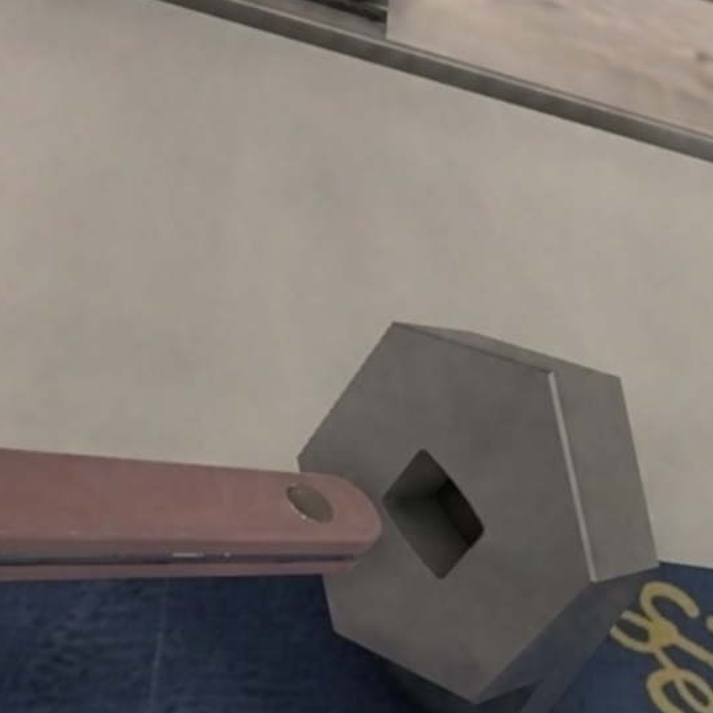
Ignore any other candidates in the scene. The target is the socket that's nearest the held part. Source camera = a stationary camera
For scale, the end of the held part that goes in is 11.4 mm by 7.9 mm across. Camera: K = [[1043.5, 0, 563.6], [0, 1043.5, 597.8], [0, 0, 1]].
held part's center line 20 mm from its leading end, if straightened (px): [245, 538]
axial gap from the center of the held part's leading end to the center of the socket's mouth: 14.1 mm

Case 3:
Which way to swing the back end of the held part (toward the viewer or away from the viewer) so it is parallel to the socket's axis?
toward

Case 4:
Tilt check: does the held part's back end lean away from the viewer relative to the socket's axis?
yes
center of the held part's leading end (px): [361, 524]
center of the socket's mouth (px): [431, 514]
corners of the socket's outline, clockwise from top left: [424, 443], [488, 527], [438, 584], [378, 502]
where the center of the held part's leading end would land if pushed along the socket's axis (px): [428, 517]

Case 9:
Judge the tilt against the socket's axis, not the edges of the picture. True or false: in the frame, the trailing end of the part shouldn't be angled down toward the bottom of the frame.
False
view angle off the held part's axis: 46 degrees

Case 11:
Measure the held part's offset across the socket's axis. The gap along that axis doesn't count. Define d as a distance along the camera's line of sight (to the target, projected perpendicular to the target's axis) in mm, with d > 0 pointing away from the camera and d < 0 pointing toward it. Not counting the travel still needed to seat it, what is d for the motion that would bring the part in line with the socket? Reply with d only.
-0.7

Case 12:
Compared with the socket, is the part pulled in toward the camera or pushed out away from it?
Pushed out
